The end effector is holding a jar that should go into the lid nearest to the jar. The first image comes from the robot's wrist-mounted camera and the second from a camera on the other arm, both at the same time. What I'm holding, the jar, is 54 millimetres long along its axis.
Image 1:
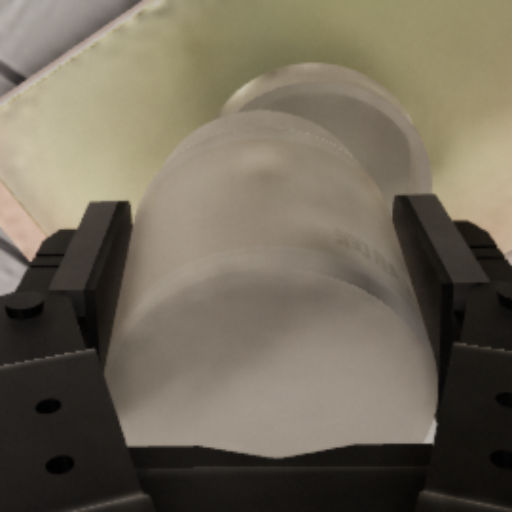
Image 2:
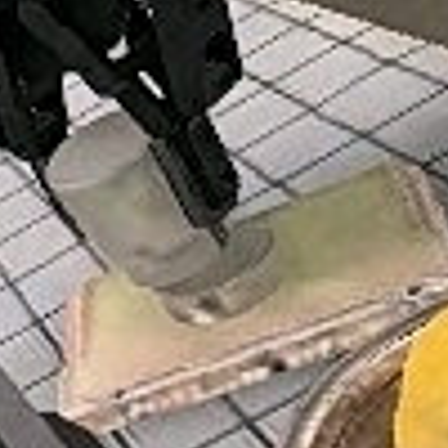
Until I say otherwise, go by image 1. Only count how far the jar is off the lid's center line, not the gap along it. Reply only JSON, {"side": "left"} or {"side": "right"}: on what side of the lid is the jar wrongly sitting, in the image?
{"side": "left"}
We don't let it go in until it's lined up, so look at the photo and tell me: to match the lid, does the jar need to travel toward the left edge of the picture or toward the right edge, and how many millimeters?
Toward the right edge, 11.3 mm
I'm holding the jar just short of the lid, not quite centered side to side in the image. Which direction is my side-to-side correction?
Rightward.
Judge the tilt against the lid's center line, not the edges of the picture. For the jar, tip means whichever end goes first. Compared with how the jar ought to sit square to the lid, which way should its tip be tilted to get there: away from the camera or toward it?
Away from the camera
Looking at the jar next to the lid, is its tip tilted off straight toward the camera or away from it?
Its tip is tilted off toward the camera.
